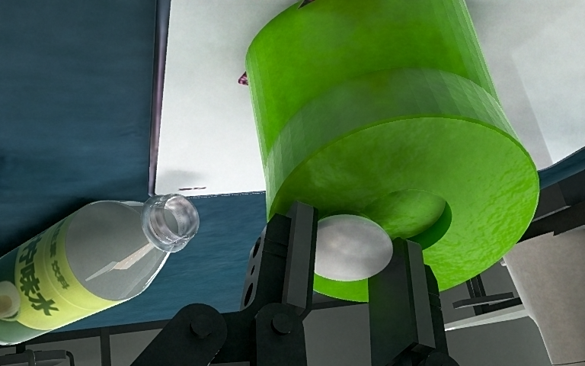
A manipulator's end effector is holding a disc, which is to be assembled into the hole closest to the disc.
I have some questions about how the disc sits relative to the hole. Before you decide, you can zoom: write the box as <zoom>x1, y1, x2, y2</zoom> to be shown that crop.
<zoom>170, 16, 520, 366</zoom>
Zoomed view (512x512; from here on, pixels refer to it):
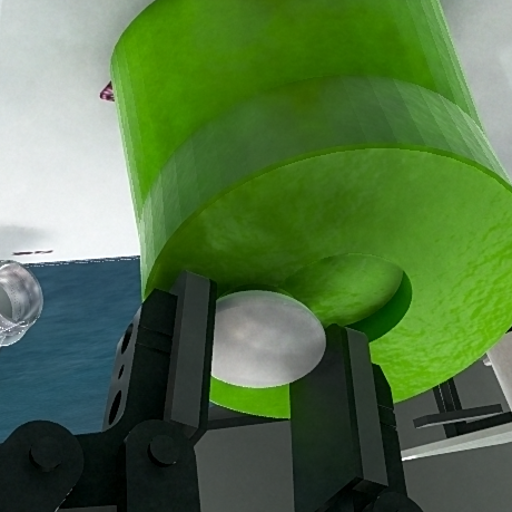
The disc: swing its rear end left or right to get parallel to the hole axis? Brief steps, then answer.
Leading end at (256, 314)
10 mm back along its center line: (256, 350)
If it were straight, that would be at (263, 350)
The difference has a component of 6.5 px left
At about 4.83 px/mm, that's 6.5 / 4.83 = 1.3 mm
Its rear end leans asin(1.3 / 10) = 7° that way, so its leading end points right
Answer: right
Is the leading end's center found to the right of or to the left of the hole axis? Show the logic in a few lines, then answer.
Leading end at (256, 314), hole at (339, 306)
Gap along the axis ≈ 1.9 mm
Pushed straight in, it lands at (255, 308)
Its miss has a component of 82.5 px left
Scale that way ≈ 4.6 px/mm
Offset = 82.5 / 4.6 = 17.9 mm
Answer: left
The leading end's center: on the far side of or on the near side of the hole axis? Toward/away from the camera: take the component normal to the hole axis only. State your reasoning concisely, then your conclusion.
Leading end at (256, 314), hole at (339, 306)
Gap along the axis ≈ 1.9 mm
Pushed straight in, it lands at (255, 308)
Its miss has a component of 16.4 px to the near side
Scale that way ≈ 3.02 px/mm
Offset = 16.4 / 3.02 = 5.4 mm
Answer: near side
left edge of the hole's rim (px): (268, 321)
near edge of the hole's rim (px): (330, 256)
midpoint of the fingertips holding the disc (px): (255, 350)
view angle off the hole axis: 50 degrees
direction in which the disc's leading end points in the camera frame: [0.07, -0.68, 0.73]
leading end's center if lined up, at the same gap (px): (341, 312)
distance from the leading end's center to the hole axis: 18.7 mm
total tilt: 8 degrees
